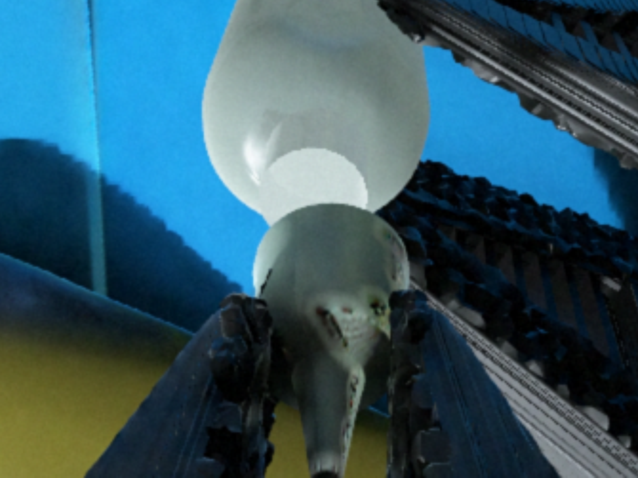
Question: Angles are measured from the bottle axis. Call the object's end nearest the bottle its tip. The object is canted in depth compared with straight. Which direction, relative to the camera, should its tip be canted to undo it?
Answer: Away from the camera
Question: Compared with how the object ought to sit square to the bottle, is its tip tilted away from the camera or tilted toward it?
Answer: Toward it
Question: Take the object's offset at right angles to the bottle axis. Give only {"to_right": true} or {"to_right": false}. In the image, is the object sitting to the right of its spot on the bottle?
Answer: {"to_right": true}
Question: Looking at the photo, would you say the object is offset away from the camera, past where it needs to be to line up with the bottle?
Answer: Yes
